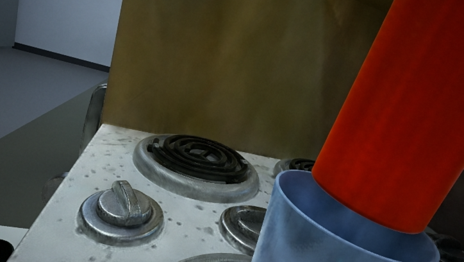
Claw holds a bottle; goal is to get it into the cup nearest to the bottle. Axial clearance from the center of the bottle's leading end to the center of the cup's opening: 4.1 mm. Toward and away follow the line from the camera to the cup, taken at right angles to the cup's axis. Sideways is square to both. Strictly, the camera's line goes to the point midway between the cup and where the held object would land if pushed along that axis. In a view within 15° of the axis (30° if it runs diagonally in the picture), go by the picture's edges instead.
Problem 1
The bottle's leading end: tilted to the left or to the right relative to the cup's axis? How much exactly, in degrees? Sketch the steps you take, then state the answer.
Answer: Leading end at (360, 198)
50 mm back along its center line: (448, 41)
If it were straight, that would be at (434, 37)
The difference has a component of 14.8 px to the right
At about 4.54 px/mm, that's 14.8 / 4.54 = 3.3 mm
Its top leans asin(3.3 / 50) = 4° that way, so its leading end points to the left
Answer: 4 deg left
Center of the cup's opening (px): (349, 207)
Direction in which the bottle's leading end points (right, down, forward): [-0.34, 0.91, 0.24]
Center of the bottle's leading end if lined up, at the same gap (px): (354, 196)
